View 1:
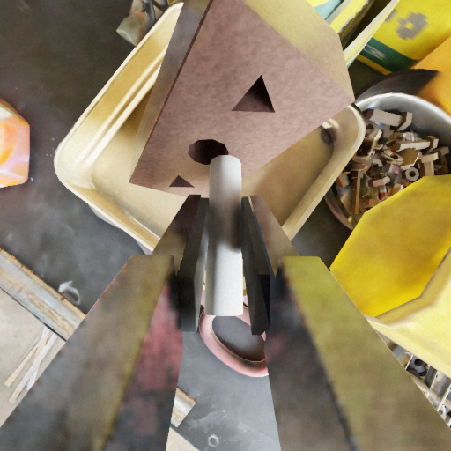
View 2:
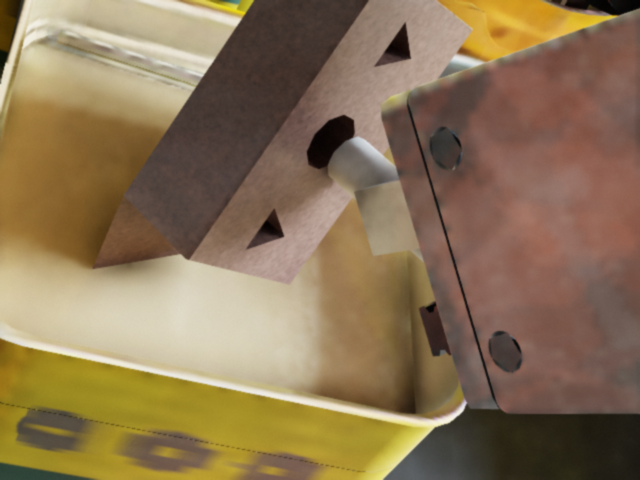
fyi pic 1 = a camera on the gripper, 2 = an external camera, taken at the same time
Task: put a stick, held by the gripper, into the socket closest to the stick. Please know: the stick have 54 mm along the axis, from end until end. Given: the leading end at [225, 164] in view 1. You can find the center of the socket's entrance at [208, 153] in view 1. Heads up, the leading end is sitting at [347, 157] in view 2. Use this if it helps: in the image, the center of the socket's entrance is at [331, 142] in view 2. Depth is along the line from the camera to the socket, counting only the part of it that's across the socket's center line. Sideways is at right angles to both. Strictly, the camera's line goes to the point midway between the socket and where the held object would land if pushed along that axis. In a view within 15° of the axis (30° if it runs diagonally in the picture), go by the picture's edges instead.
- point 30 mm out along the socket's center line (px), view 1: [206, 231]
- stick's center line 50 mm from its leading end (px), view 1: [223, 299]
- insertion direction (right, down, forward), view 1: [-0.01, -0.95, 0.31]
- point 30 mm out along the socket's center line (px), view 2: [417, 214]
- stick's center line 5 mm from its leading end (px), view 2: [360, 169]
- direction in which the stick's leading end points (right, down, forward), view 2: [-0.62, -0.60, 0.51]
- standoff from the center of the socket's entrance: 1 mm
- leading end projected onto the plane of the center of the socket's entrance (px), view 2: [345, 156]
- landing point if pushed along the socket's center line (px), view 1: [225, 162]
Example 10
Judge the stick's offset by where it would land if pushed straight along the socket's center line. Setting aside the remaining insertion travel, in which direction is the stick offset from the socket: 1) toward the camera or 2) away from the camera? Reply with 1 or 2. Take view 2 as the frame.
2
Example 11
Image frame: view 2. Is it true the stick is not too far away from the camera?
No
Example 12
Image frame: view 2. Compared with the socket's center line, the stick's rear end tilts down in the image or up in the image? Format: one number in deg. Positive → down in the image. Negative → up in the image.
1
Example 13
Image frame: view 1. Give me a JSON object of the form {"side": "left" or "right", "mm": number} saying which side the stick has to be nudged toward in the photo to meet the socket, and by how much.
{"side": "left", "mm": 7}
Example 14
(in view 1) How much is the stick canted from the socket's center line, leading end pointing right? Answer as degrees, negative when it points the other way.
1
